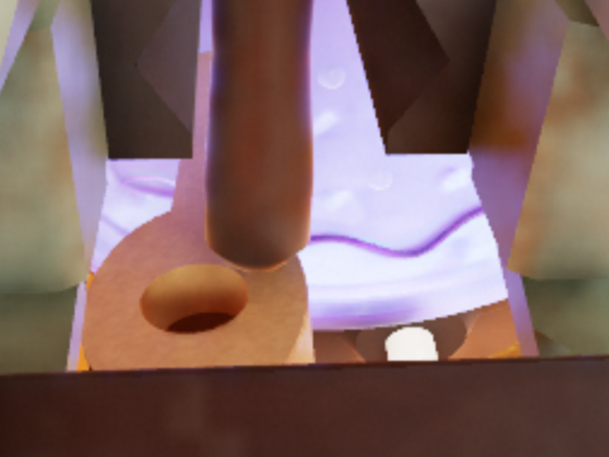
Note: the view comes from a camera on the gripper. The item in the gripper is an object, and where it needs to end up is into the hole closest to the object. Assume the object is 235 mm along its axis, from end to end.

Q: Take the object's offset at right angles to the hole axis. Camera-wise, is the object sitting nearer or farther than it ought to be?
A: farther
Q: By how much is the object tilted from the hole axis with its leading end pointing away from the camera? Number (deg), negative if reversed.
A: -2
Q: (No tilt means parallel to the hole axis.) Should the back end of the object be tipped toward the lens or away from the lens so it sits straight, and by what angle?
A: Toward the lens, 2°
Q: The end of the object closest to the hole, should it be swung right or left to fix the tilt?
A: It should be swung right.
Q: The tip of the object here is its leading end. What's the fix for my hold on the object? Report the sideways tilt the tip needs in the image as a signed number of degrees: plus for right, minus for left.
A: 6°
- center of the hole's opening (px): (194, 297)
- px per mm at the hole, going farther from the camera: 5.0
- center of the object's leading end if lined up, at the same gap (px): (192, 288)
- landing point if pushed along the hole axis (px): (258, 267)
